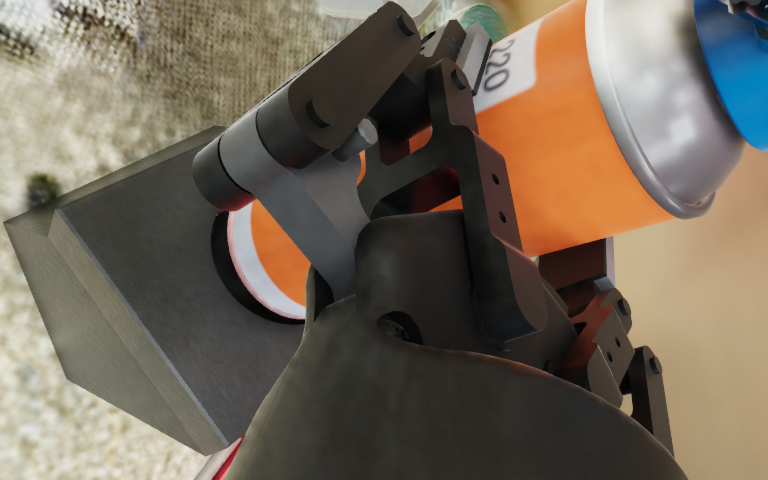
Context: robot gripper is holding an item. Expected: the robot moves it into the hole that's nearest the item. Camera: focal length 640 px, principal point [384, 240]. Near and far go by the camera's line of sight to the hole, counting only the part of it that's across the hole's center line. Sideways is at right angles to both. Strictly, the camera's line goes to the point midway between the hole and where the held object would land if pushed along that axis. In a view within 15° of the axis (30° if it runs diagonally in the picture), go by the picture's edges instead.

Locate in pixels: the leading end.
[294, 243]

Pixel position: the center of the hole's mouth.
[287, 250]

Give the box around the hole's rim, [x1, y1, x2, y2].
[211, 181, 354, 324]

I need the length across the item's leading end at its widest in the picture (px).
154 px

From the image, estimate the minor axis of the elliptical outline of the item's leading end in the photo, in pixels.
120 px

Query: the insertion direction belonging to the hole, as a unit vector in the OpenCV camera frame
[-0.51, 0.38, 0.78]

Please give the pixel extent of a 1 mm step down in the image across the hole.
2.3

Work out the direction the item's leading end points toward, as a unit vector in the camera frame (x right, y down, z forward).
[-0.69, 0.25, 0.68]

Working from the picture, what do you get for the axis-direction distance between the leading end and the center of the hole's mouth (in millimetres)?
7.8 mm

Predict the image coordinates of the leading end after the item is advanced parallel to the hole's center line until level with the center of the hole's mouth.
[286, 250]

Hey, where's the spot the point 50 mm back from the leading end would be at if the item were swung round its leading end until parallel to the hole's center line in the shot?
[348, 192]

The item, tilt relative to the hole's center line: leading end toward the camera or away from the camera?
toward

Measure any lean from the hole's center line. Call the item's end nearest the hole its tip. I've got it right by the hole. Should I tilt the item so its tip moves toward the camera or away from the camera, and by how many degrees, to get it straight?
Tip away from the camera, 5°

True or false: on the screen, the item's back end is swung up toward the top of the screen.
False

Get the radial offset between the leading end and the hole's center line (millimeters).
0.1 mm

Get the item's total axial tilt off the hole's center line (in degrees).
14°
